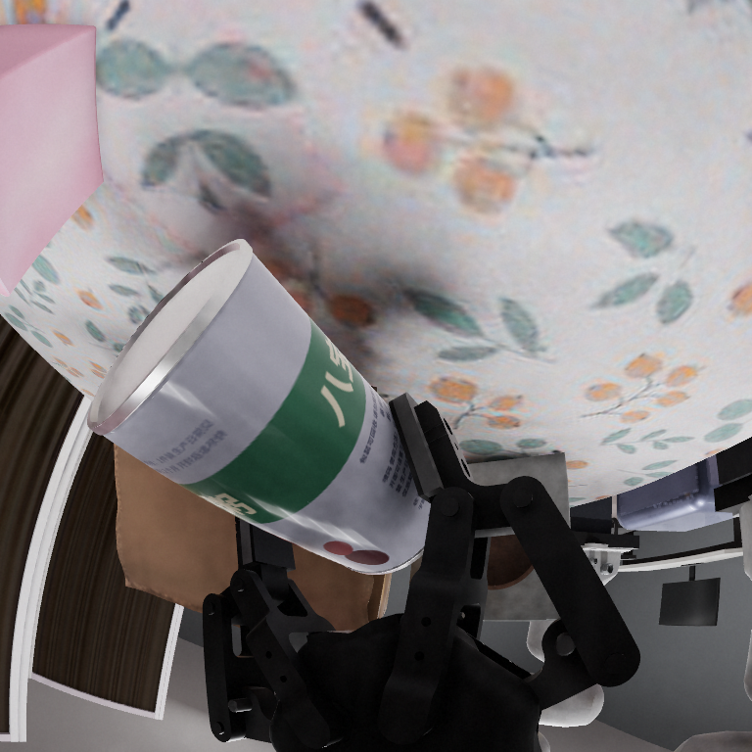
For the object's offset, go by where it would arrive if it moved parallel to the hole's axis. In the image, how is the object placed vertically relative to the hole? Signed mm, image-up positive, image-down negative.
-10.9 mm
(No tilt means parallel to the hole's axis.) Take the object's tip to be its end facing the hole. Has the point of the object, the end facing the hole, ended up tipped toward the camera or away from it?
Toward the camera
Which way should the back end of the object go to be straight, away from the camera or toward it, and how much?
Toward the camera, 6 degrees.
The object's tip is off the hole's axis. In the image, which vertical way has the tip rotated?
Down
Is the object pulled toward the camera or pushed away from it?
pushed
